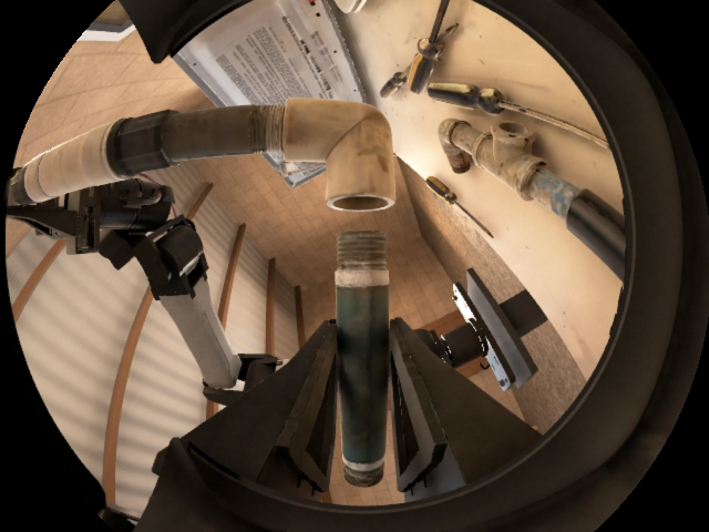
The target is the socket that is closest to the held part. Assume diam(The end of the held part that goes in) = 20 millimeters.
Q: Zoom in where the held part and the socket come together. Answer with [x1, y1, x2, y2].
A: [210, 120, 470, 380]
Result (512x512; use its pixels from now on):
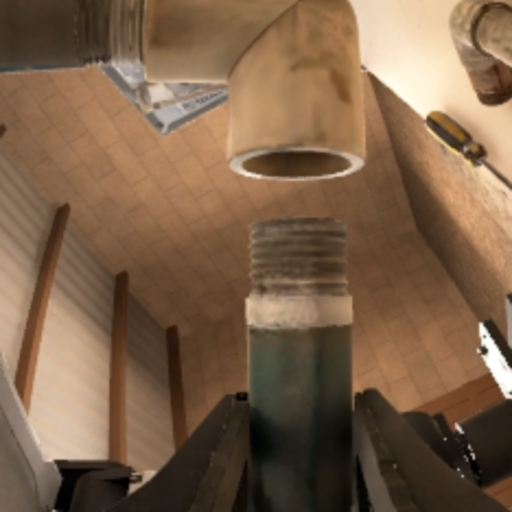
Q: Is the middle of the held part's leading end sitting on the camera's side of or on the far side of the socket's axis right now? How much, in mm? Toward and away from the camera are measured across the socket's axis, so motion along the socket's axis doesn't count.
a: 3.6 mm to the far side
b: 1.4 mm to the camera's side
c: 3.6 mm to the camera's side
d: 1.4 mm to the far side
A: a
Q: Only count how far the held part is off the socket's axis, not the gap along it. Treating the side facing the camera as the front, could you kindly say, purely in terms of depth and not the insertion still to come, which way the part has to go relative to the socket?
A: Toward the front
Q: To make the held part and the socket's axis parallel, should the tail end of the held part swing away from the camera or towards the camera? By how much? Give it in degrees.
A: away, 1°
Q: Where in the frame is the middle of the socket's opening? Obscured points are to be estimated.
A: (296, 165)
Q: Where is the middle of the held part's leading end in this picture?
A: (297, 224)
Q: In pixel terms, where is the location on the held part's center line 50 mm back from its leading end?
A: (301, 465)
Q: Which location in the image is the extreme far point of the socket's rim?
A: (296, 177)
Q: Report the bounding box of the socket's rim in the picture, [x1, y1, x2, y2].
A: [242, 151, 349, 177]
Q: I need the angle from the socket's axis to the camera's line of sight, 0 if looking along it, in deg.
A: 76°
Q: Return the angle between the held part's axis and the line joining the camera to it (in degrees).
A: 82°
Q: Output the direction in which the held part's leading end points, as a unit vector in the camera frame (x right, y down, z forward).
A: [-0.02, -1.00, 0.01]
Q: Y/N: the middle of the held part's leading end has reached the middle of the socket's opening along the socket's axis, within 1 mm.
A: no
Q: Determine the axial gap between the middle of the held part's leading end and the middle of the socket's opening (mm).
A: 11.4 mm
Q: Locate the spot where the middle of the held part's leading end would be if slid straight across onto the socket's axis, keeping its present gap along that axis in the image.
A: (297, 222)
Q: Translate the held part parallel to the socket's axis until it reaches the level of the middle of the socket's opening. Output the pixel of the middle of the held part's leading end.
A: (296, 170)
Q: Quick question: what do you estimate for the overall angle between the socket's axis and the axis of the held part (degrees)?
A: 1°
